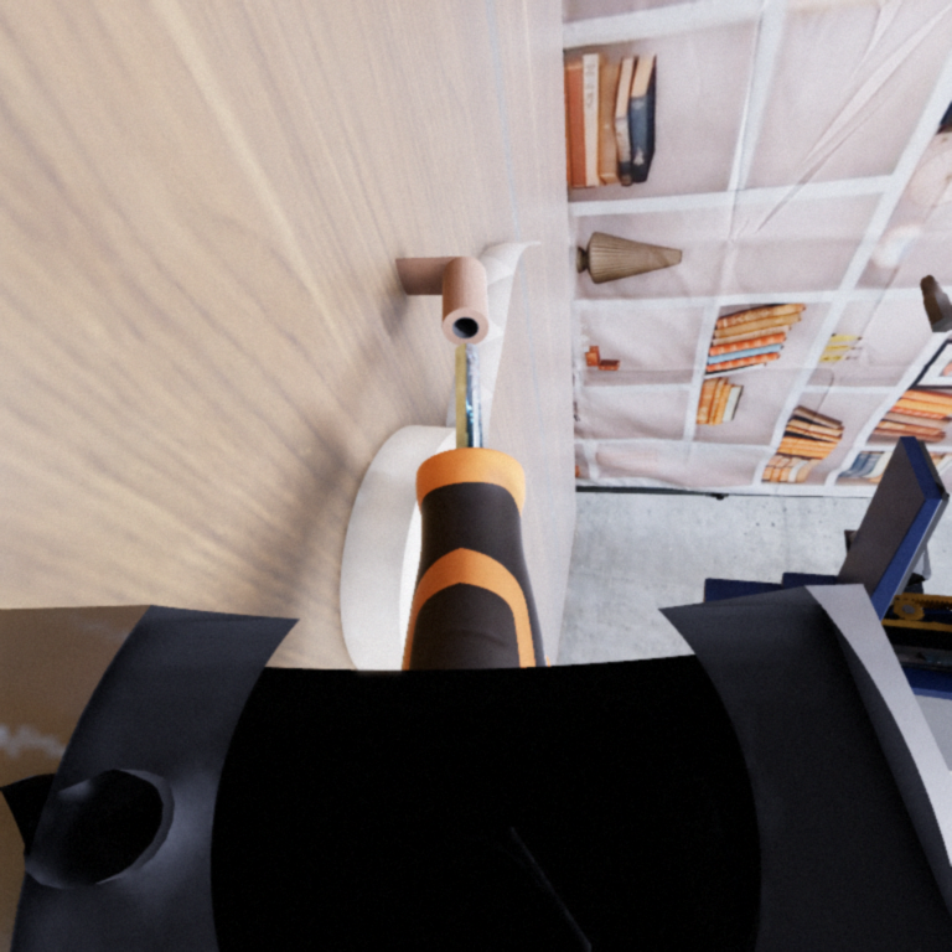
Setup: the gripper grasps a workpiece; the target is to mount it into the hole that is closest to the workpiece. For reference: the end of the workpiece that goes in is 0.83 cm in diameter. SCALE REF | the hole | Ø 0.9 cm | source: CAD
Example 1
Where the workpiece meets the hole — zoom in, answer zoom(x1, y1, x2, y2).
zoom(420, 320, 550, 450)
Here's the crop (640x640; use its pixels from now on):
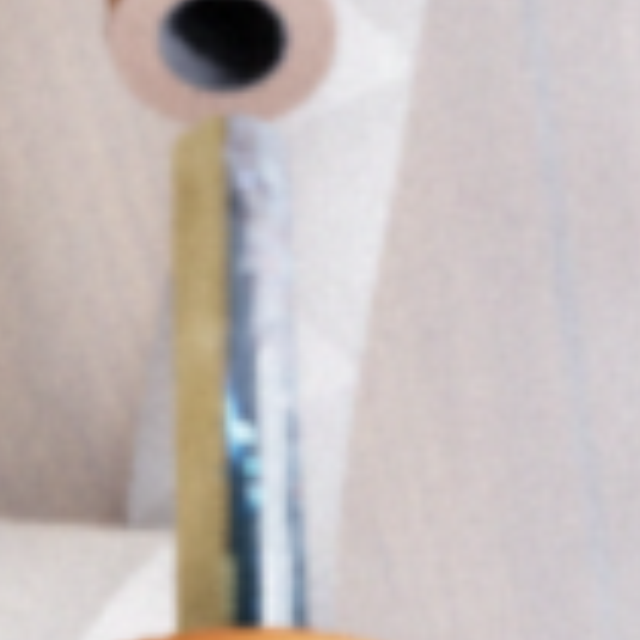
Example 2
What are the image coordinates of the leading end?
[230, 155]
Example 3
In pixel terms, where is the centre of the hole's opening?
[223, 40]
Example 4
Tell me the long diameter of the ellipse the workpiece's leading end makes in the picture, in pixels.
117
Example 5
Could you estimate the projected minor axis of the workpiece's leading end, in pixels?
83
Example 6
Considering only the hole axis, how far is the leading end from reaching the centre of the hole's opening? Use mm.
12 mm
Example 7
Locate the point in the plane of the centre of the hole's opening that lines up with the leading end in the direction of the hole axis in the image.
[227, 46]
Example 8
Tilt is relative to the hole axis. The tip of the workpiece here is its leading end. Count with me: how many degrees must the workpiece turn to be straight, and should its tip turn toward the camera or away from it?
4.2 degrees, away from the camera.
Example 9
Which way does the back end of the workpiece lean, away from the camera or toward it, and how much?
Away from the camera, 4.2 degrees.
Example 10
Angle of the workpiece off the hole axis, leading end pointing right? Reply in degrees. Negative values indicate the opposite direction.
-0.1
